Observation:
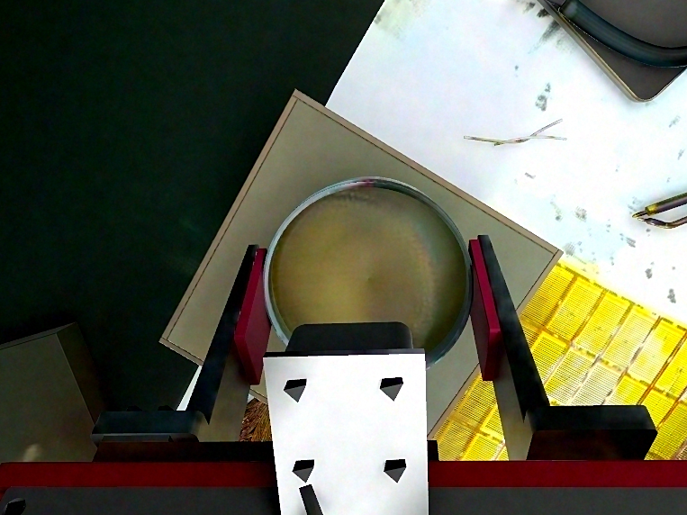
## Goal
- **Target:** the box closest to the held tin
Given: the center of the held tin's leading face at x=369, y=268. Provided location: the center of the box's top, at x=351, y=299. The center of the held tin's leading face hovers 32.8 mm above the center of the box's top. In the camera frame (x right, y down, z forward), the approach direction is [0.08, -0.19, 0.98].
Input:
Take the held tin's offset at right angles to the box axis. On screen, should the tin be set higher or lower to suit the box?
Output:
lower
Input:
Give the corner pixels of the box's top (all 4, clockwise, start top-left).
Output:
x=294, y=87, x=566, y=252, x=401, y=484, x=156, y=342
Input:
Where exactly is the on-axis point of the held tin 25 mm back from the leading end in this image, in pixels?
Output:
x=367, y=285
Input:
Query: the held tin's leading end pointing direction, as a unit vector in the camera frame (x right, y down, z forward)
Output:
[0.08, -0.21, 0.97]
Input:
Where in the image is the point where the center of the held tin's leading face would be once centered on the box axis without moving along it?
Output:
x=346, y=321
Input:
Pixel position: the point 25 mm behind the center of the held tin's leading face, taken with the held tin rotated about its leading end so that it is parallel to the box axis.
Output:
x=367, y=284
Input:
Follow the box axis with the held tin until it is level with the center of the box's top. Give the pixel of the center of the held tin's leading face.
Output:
x=371, y=253
